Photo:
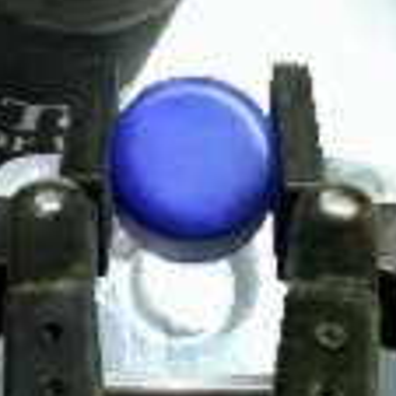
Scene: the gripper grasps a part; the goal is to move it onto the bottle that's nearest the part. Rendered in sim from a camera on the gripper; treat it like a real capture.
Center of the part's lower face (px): [191, 184]
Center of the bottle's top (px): [199, 271]
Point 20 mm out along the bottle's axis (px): [228, 252]
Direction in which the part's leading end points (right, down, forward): [0.04, 0.36, 0.93]
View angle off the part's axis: 15 deg
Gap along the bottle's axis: 5.9 mm
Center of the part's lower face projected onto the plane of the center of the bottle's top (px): [184, 192]
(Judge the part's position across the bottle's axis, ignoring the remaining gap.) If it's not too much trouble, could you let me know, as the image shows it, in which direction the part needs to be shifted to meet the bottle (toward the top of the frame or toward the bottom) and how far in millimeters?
Toward the bottom of the frame, 15.4 mm
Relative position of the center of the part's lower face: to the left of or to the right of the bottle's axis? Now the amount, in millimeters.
Left, 2.7 mm
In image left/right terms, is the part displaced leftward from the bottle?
Yes
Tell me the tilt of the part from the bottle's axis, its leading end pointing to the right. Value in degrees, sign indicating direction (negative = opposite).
14
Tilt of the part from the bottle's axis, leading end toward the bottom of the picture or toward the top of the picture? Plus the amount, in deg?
Down, 1 deg
